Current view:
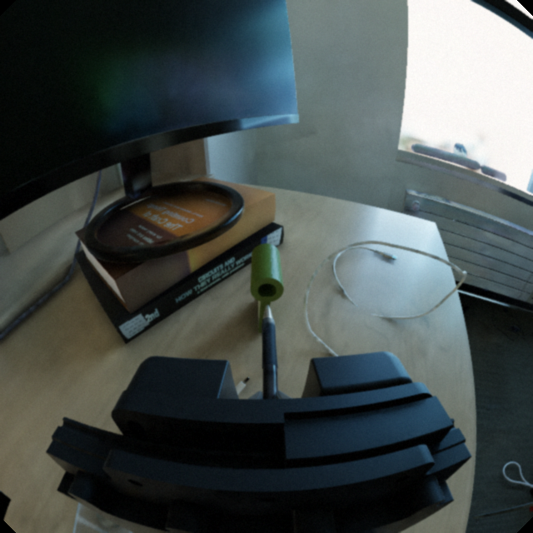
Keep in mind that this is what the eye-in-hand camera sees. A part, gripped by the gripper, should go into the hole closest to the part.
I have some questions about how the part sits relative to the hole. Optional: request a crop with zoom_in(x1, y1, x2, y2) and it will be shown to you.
zoom_in(230, 250, 330, 350)
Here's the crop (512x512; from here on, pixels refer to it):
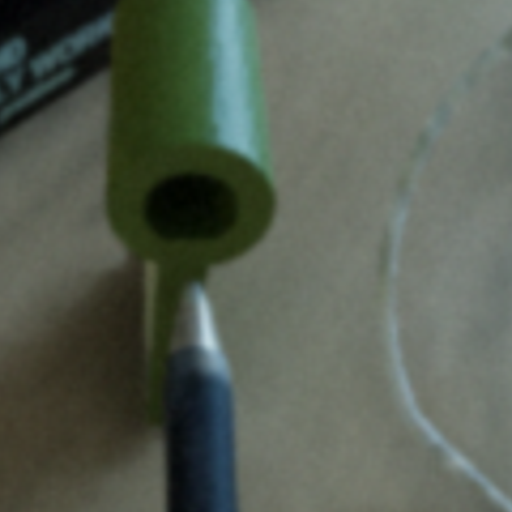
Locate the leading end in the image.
(193,287)
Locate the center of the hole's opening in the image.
(191,209)
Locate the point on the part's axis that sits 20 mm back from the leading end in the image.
(194,384)
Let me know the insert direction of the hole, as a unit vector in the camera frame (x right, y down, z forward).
[-0.02, -0.61, 0.80]
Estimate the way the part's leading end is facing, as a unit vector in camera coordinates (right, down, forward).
[-0.01, -0.63, 0.77]
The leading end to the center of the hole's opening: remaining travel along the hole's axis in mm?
7.8 mm
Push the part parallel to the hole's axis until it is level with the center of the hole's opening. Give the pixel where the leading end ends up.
(191,253)
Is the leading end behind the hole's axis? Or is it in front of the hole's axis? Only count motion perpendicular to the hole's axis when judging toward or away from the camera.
Behind
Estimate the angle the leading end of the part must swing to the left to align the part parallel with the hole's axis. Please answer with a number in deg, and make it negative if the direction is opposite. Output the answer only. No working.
1
